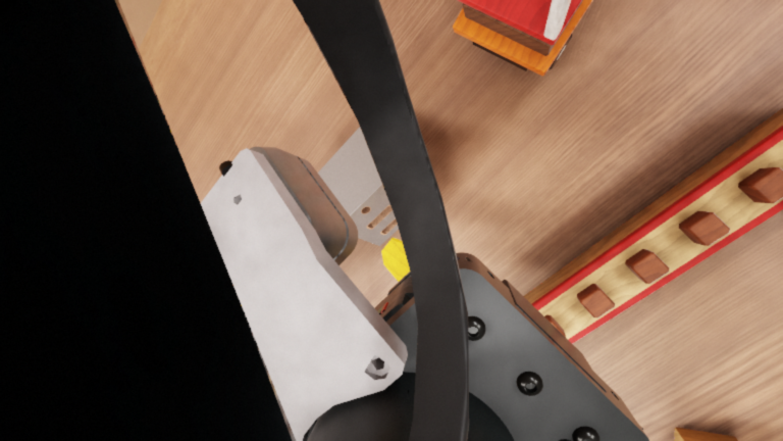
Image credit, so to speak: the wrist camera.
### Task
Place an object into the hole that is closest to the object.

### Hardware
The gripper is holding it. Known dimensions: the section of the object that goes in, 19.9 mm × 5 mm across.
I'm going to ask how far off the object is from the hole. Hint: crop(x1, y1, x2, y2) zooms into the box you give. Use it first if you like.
crop(320, 160, 440, 280)
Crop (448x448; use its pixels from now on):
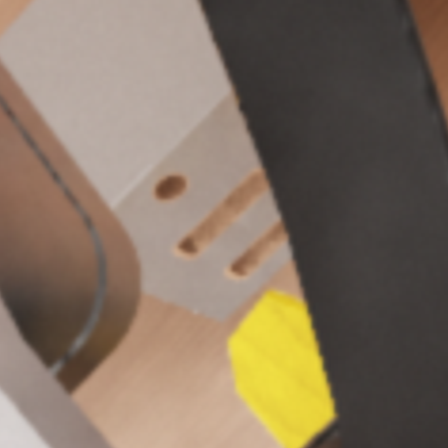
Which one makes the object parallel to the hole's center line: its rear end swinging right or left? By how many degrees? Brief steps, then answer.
Leading end at x=254, y=315
10 mm back along its center line: x=283, y=359
If it were straight, that would be at x=278, y=361
The difference has a component of 5.1 px right
At about 6.21 px/mm, that's 5.1 / 6.21 = 0.8 mm
Its rear end leans asin(0.8 / 10) = 5° that way, so its leading end points left
Final answer: left, 5°
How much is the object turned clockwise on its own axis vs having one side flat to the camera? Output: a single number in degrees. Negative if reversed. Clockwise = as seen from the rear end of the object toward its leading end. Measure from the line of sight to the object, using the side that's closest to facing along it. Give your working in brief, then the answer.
Across its leading end, its midline runs from x=231, y=343 to x=277, y=286
Square to the camera, that would run from x=220, y=338 to x=287, y=292
So it's rolled about 31° counterclockwise
Final answer: -31
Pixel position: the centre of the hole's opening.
x=224, y=214
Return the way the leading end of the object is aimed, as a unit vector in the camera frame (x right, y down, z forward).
[-0.48, -0.67, 0.57]
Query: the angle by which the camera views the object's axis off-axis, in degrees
58°
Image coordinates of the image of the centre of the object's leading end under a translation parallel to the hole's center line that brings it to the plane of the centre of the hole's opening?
x=206, y=225
